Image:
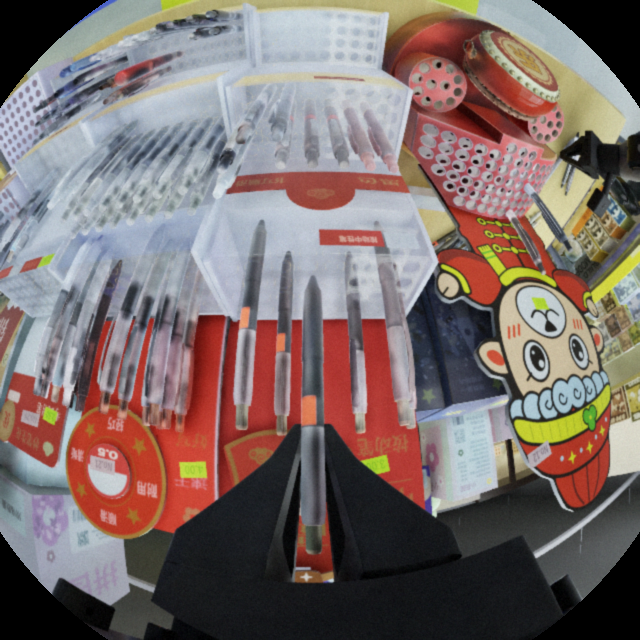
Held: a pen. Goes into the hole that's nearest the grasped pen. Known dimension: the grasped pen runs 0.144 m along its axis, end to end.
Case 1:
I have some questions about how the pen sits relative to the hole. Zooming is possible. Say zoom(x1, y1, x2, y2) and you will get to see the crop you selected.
zoom(260, 230, 360, 330)
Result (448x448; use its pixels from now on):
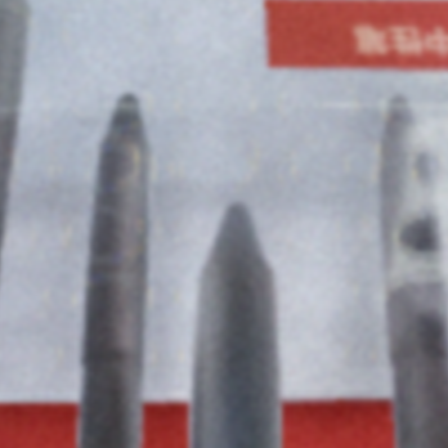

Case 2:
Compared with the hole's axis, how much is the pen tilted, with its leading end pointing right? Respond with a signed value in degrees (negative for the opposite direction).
1

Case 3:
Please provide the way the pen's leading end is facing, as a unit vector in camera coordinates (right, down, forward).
[-0.01, -0.80, 0.59]

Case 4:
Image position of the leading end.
(236, 208)

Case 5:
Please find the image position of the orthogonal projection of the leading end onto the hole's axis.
(214, 215)

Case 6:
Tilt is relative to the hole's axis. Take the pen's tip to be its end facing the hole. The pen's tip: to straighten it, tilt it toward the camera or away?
Toward, by 7°.

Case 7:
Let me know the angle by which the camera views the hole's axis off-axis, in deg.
49°

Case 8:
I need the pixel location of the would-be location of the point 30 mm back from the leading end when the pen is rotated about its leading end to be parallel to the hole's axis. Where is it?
(240, 400)

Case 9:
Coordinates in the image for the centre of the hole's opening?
(214, 165)

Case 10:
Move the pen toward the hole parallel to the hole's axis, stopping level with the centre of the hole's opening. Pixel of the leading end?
(236, 158)

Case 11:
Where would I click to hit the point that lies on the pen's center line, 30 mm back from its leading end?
(235, 383)

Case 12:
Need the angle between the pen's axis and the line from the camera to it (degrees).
44°
